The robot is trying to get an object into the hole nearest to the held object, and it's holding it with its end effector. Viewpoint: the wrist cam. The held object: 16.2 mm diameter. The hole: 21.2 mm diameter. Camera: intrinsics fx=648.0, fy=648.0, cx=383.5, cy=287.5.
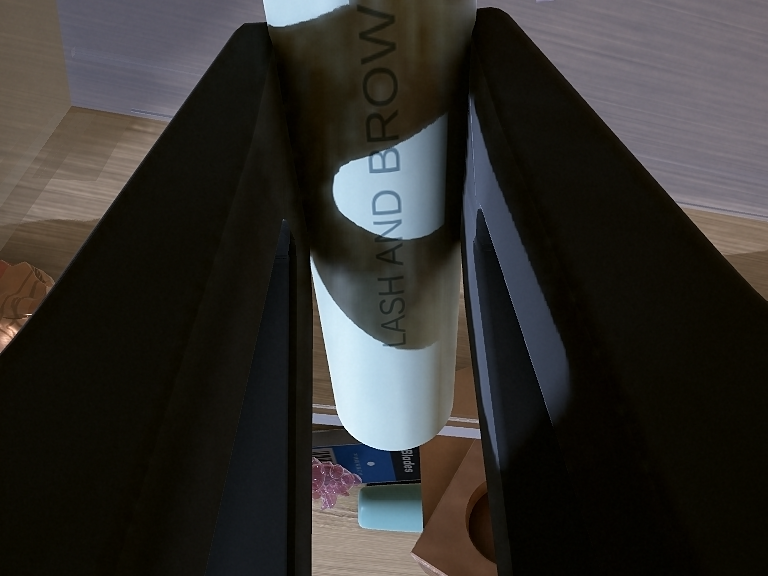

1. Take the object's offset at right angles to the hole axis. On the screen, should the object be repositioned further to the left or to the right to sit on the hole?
It should be repositioned further to the right.
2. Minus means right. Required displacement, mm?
-14.4 mm
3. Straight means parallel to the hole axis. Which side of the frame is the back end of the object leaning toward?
Right
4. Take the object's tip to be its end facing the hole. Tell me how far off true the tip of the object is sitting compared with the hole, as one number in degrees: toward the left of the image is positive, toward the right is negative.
7.9°
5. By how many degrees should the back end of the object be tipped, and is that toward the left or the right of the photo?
7.9°, toward the left.
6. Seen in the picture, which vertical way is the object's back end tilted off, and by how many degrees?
Up, 7.7°
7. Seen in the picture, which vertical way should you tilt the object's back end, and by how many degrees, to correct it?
Down, 7.7°
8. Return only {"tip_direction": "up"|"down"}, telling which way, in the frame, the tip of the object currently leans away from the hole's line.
{"tip_direction": "down"}
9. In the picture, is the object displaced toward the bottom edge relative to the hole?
Yes
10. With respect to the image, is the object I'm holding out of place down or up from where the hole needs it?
down
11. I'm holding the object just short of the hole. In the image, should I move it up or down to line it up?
up
